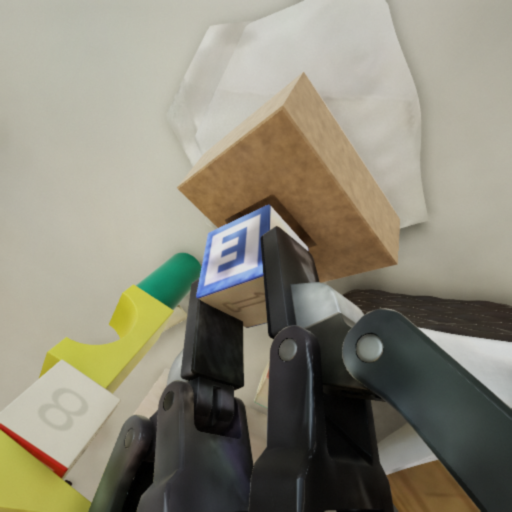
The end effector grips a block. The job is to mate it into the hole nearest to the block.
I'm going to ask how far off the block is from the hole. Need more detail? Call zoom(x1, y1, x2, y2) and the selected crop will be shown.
zoom(160, 80, 420, 340)
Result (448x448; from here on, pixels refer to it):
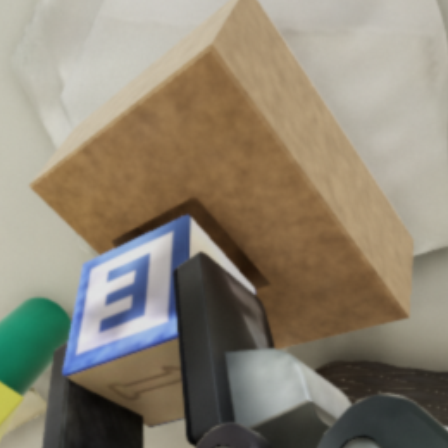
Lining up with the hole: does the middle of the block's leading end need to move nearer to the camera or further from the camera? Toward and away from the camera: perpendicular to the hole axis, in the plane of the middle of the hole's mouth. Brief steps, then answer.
Leading end at (170, 275), hole at (188, 262)
Gap along the axis ≈ 12.6 mm
Pushed straight in, it lands at (186, 241)
Its miss has a component of 18.5 px nearer to the camera
Scale that way ≈ 2.69 px/mm
Offset = 18.5 / 2.69 = 6.9 mm
So: Further
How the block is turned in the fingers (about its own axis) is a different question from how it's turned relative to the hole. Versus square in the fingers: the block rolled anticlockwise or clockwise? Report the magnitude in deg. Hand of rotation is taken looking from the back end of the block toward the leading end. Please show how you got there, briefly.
Across its leading end, its midline runs from (121, 296) to (225, 253)
Square in the fingers, that would run from (126, 299) to (220, 248)
So it's rolled about 7° clockwise
So: 7° clockwise
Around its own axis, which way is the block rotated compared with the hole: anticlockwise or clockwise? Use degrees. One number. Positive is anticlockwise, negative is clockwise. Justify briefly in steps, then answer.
Across its leading end, its midline runs from (121, 296) to (225, 253)
Matched to the hole, that would run from (127, 300) to (219, 248)
So it's rolled about 8° clockwise
So: -8
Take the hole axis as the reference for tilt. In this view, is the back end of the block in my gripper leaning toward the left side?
No
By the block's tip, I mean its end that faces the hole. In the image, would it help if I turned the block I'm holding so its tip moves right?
Yes
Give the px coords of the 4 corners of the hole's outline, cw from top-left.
(110, 241), (195, 195), (271, 284), (183, 314)
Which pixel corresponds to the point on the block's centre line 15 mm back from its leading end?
(167, 327)
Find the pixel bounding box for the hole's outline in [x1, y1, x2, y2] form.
[110, 195, 271, 314]
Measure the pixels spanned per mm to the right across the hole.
3.8
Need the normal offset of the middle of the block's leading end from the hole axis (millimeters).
7.4
